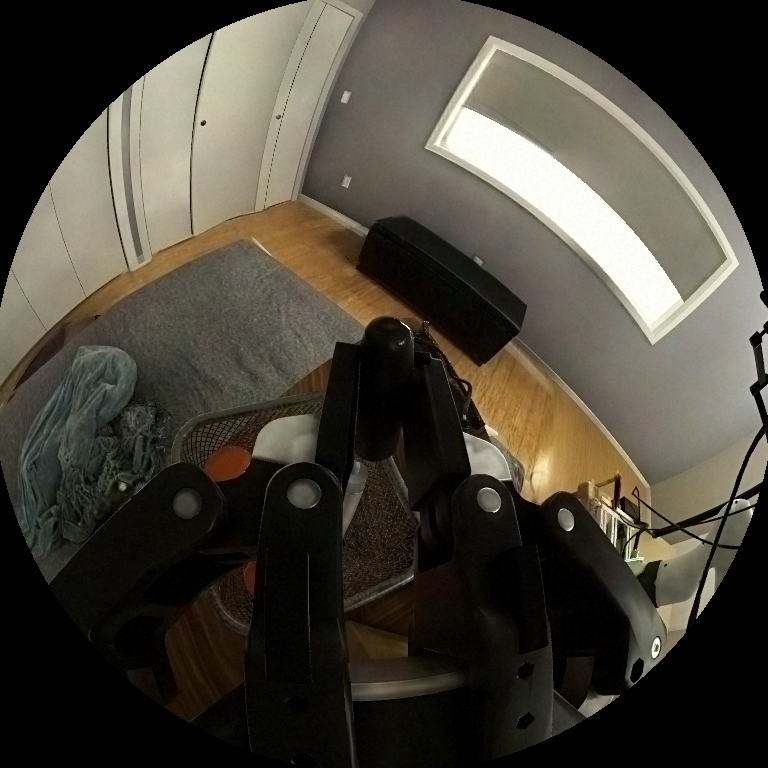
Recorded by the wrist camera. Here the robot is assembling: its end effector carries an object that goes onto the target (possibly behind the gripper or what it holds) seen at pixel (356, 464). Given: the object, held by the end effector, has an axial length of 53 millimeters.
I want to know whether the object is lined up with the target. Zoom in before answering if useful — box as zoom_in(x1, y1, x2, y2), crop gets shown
zoom_in(320, 360, 450, 490)
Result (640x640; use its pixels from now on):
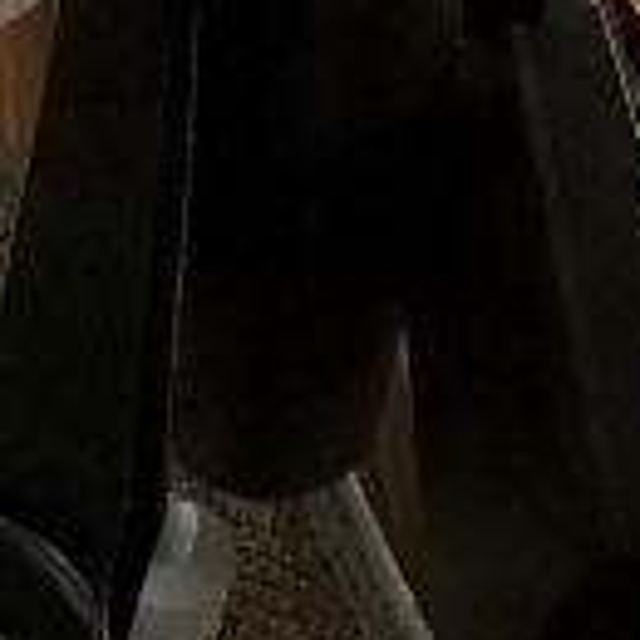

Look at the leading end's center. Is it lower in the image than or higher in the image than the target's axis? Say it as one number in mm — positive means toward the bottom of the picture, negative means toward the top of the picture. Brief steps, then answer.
Leading end at (265, 395), target at (180, 516)
Gap along the axis ≈ 28.1 mm
Pushed straight on, it lands at (183, 493)
Its miss has a component of 22.9 px toward the top of the picture
Scale that way ≈ 9.88 px/mm
Offset = 22.9 / 9.88 = 2.3 mm
Answer: -2.3

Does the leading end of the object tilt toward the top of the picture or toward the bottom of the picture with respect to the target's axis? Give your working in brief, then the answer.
Leading end at (265, 395)
30 mm back along its center line: (303, 134)
If it were straight, that would be at (408, 218)
The difference has a component of 77.7 px toward the top of the picture
At about 14.51 px/mm, that's 77.7 / 14.51 = 5.4 mm
Its top leans asin(5.4 / 30) = 10° that way, so its leading end points toward the bottom of the picture
Answer: Down

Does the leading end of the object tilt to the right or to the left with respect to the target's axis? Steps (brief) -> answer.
Leading end at (265, 395)
30 mm back along its center line: (303, 134)
If it were straight, that would be at (408, 218)
The difference has a component of 98.8 px to the left
At about 16.11 px/mm, that's 98.8 / 16.11 = 6.1 mm
Its top leans asin(6.1 / 30) = 12° that way, so its leading end points to the right
Answer: Right
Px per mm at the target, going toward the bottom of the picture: 9.9
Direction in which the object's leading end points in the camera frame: [-0.11, 0.68, 0.72]
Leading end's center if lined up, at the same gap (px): (261, 423)
